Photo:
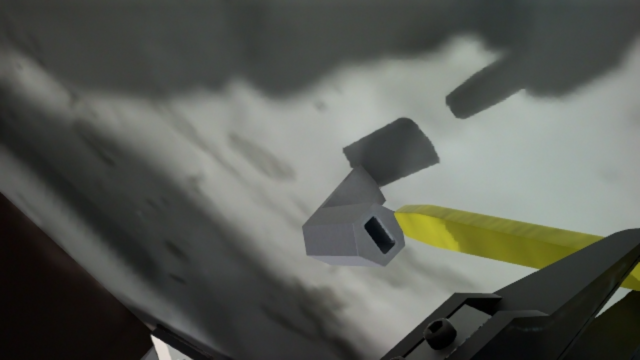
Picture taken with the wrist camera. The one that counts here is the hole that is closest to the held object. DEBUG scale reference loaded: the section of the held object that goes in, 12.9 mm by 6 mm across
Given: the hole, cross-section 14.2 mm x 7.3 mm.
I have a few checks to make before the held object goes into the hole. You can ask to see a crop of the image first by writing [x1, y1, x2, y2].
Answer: [280, 60, 530, 310]
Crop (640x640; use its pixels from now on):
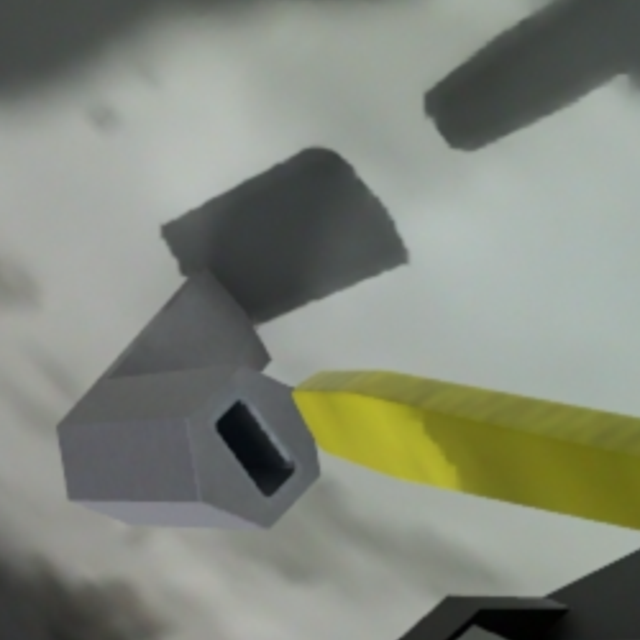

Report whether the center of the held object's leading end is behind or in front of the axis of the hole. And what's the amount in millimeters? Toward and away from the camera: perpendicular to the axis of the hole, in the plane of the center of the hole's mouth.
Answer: in front, 3 mm

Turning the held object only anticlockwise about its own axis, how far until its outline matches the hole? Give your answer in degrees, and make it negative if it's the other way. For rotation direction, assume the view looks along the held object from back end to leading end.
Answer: 7

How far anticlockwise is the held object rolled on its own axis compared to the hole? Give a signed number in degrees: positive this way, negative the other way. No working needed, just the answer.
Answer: -7

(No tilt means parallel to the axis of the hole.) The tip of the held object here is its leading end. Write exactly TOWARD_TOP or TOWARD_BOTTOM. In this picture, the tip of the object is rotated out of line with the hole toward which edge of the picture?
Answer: TOWARD_TOP

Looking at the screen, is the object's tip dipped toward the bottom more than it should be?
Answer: No

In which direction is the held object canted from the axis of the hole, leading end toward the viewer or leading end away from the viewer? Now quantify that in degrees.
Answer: away, 10 degrees
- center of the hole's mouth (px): (256,446)
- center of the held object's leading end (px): (320,410)
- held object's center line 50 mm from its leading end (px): (521,452)
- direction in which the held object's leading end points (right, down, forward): [-0.30, -0.03, 0.95]
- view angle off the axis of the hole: 33 degrees
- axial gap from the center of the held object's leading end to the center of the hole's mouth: 21 mm
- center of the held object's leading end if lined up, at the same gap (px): (340,443)
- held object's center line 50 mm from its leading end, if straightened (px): (587,392)
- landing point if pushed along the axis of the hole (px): (236,415)
